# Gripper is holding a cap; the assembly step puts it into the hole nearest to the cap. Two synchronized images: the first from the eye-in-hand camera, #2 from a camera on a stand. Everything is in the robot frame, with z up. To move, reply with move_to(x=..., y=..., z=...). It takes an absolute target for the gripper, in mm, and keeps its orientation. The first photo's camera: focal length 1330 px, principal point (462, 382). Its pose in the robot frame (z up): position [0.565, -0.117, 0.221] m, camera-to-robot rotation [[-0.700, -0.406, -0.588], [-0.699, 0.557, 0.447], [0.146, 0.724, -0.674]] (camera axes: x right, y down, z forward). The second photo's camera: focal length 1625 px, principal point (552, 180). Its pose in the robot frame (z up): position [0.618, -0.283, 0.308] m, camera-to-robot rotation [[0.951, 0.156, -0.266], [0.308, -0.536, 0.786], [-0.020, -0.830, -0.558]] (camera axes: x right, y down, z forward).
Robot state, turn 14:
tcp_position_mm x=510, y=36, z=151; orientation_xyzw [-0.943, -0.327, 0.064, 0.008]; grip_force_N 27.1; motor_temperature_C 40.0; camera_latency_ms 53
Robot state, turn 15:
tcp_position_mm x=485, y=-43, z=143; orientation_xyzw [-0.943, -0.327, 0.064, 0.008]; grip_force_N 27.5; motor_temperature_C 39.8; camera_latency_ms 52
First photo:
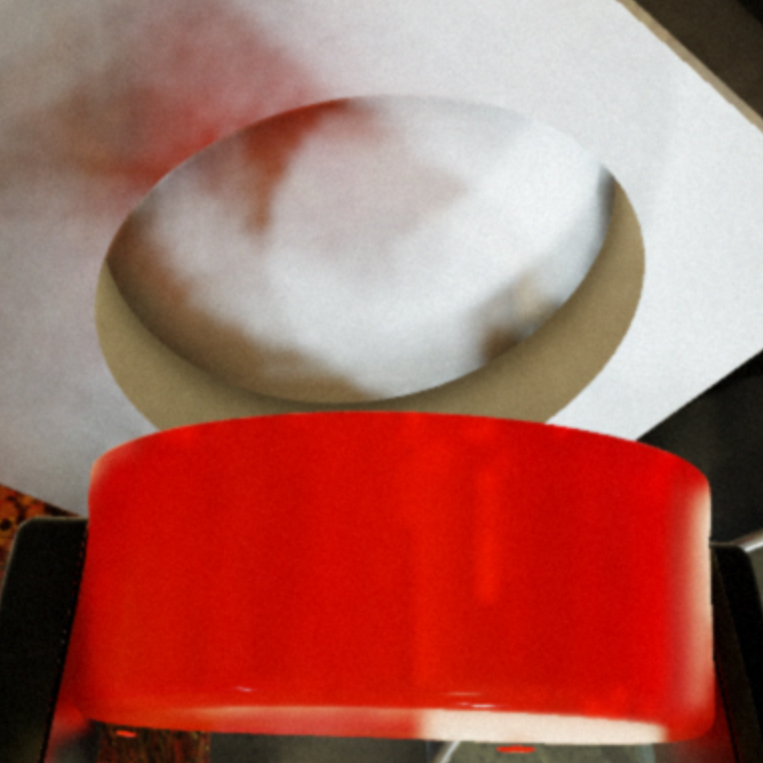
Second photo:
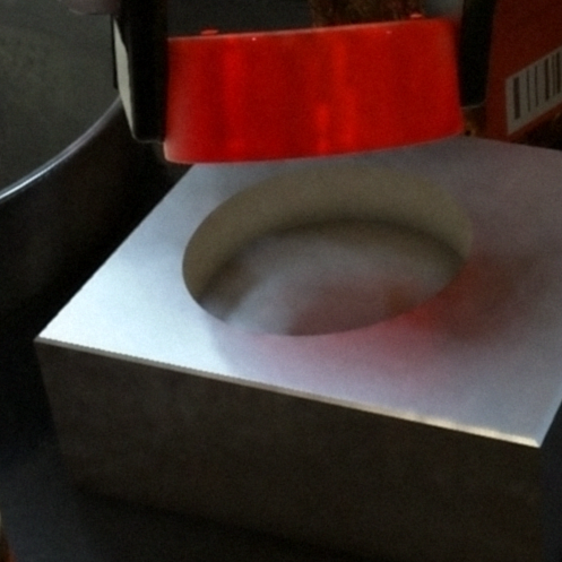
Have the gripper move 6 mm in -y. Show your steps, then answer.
Now at x=485, y=-43, z=143
Move by x=0, y=-6, z=0
x: 485 + 0 = 485
y: -43 - 6 = -49
z: 143 + 0 = 143
Answer: move_to(x=485, y=-49, z=143)
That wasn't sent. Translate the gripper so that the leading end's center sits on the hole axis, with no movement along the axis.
move_to(x=485, y=-43, z=143)
